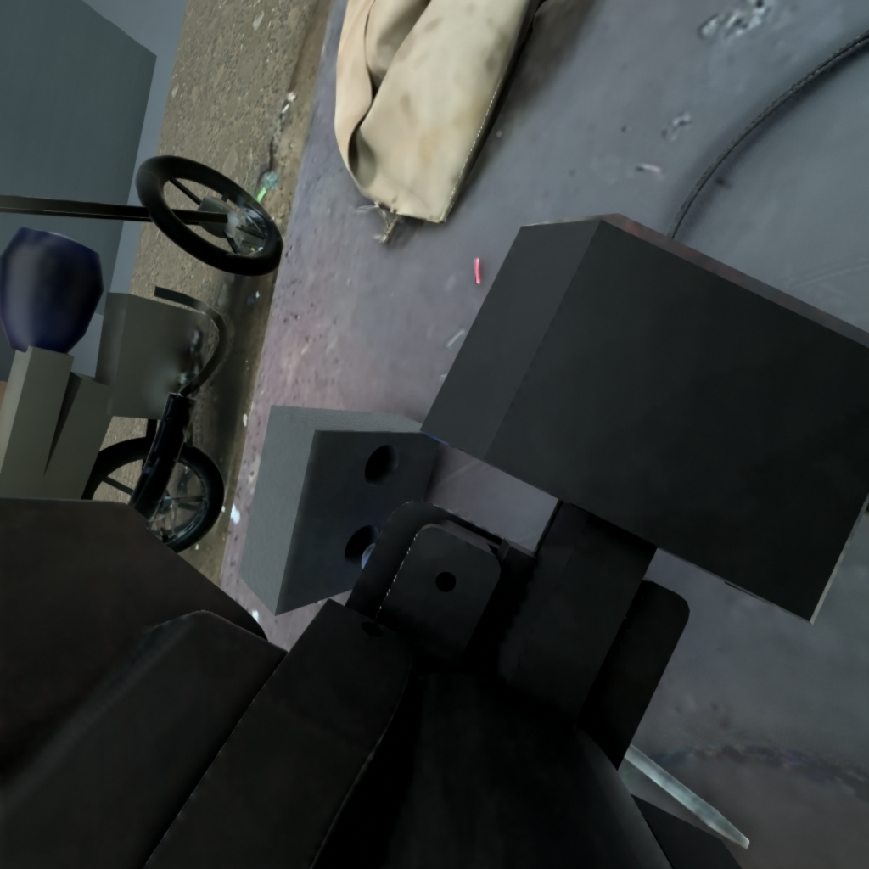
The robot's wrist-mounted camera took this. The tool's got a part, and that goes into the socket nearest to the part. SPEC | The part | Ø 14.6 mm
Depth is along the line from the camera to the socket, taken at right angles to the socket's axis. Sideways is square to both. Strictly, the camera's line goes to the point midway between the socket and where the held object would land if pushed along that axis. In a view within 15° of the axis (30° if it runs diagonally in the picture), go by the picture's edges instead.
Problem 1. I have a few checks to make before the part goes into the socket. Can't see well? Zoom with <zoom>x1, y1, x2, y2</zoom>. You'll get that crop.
<zoom>310, 490, 410, 590</zoom>
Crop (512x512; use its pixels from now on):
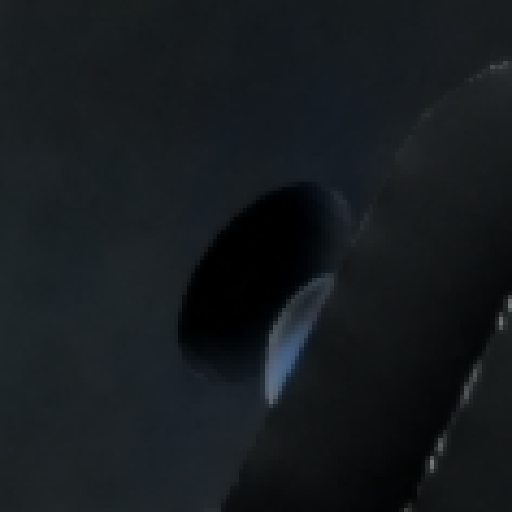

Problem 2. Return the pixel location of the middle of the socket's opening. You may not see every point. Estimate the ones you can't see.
[268, 283]

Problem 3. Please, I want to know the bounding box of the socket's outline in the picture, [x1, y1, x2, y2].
[178, 181, 354, 384]

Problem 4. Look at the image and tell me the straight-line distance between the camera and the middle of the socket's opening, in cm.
18.9 cm

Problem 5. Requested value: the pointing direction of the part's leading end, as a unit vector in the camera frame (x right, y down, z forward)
[-0.75, -0.39, 0.53]

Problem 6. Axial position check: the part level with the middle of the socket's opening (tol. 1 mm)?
no

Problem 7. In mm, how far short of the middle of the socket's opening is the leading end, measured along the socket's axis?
5.2 mm

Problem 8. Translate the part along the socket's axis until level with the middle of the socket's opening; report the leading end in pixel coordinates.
[265, 288]
